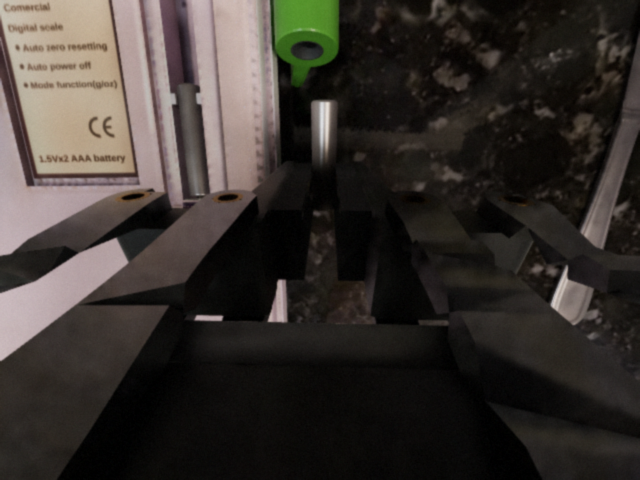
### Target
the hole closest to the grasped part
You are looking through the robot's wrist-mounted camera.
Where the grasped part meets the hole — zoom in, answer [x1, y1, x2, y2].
[180, 0, 430, 250]
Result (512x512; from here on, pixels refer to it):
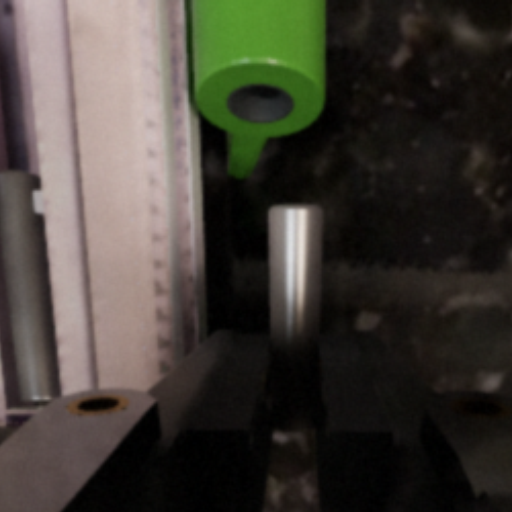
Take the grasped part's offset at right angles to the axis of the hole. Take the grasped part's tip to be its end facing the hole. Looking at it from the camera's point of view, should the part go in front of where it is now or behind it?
behind
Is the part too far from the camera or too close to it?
Too close to the camera, by 1.8 mm.
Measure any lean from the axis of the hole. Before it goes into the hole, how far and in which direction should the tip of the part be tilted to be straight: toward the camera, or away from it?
14° away from the camera
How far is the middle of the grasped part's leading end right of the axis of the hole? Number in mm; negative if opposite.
6.6
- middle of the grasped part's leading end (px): (296, 205)
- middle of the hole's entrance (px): (260, 104)
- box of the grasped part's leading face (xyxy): [268, 202, 323, 208]
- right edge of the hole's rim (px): (290, 104)
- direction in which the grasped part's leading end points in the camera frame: [0.00, -0.90, -0.43]
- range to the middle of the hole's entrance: 11.5 cm
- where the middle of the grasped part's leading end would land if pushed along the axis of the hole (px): (296, 99)
